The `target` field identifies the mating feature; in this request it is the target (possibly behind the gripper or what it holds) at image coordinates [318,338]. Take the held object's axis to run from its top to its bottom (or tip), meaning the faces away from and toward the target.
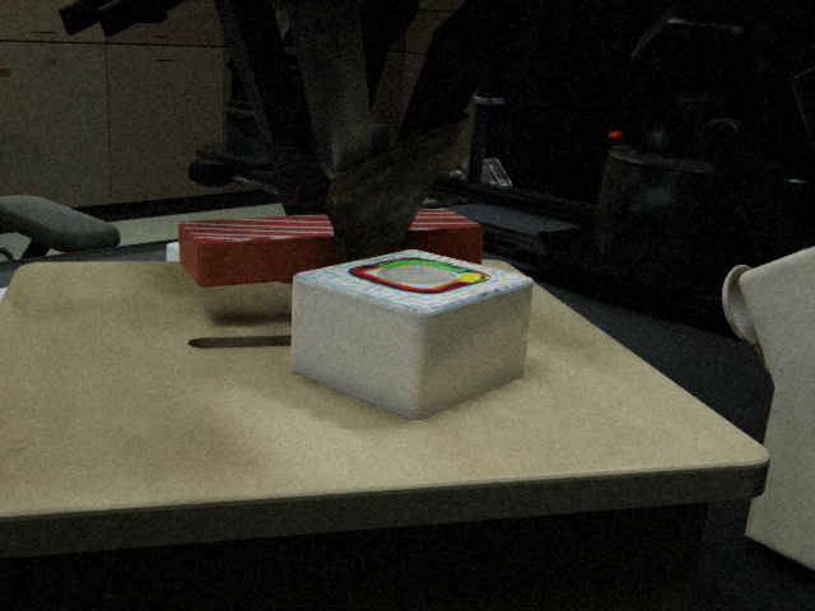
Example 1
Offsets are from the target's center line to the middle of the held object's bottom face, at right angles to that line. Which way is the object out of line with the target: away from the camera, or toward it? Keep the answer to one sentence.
It is out of line away from the camera.
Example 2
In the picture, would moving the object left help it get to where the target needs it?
Yes
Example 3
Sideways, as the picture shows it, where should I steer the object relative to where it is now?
Further left
